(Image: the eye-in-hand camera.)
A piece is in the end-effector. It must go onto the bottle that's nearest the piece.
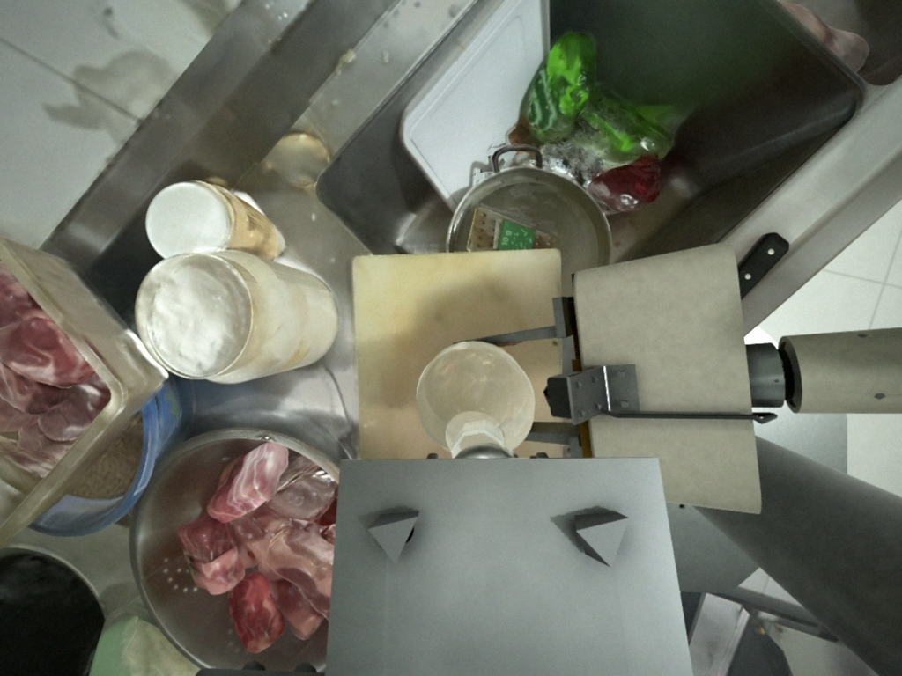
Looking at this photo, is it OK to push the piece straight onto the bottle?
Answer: No. Tilt the piece's back end 2.3° left and 9.0° to the near side, pivoting on its leading end. Move the piece 4.0 mm left. Then slide it straight on.
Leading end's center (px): (487, 479)
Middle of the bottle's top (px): (478, 456)
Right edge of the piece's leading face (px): (528, 483)
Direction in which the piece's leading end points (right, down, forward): [0.08, -0.20, 0.98]
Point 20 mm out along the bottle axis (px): (477, 475)
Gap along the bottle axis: 24.2 mm
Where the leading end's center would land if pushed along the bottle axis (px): (488, 456)
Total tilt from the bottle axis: 9.3°
